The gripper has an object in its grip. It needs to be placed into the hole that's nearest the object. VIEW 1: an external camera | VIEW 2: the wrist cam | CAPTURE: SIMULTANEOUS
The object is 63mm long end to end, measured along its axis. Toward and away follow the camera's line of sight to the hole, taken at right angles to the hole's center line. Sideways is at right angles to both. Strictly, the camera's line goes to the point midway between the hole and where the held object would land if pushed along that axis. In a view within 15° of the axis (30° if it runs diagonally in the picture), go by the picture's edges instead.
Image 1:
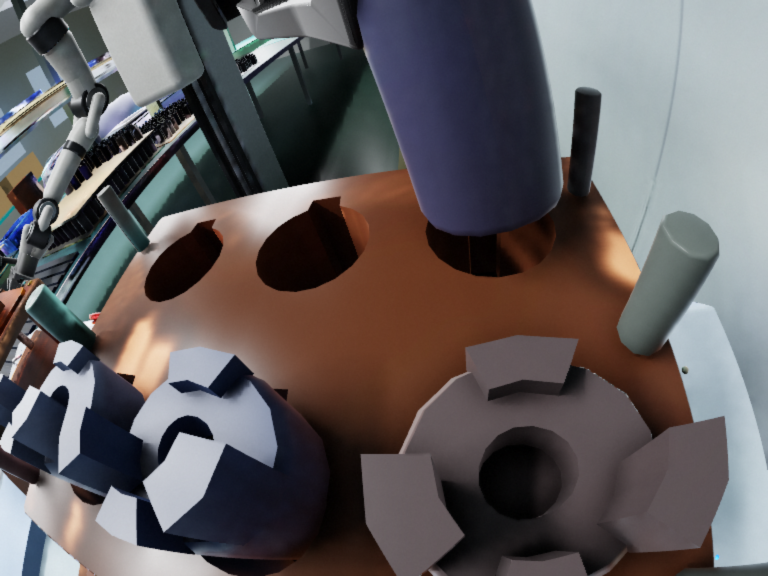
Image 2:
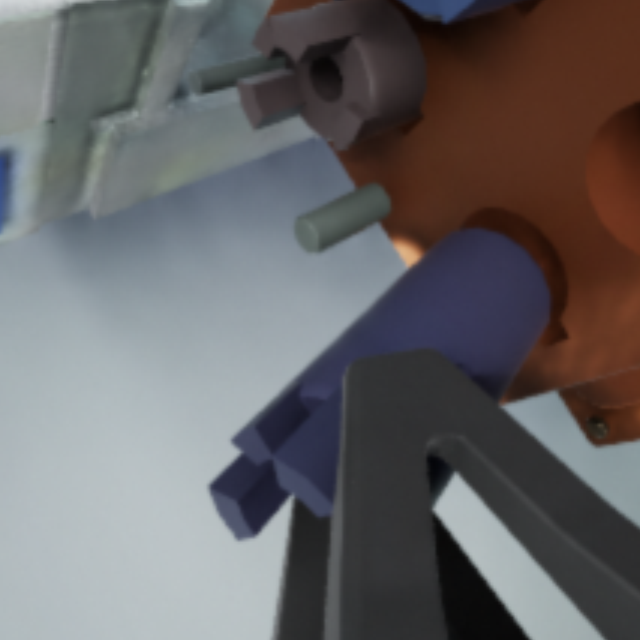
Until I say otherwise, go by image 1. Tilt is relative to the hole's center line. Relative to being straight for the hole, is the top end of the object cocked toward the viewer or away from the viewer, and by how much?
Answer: Away from the viewer, 7°

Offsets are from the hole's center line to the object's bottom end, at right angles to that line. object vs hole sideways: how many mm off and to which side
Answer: 0.7 mm, right

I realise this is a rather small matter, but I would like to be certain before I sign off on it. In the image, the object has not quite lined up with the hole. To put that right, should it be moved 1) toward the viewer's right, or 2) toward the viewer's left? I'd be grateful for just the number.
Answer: 2

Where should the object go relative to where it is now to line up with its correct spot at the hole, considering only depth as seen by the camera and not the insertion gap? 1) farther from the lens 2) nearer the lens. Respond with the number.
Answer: 1

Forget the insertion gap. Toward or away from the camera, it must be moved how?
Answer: Away from the camera

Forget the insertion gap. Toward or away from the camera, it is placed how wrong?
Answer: Too much toward the camera

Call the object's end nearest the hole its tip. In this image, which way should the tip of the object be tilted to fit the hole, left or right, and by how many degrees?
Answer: Left, 9 degrees

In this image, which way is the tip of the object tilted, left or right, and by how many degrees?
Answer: Right, 9 degrees

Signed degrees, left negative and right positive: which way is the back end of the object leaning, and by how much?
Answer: -9°
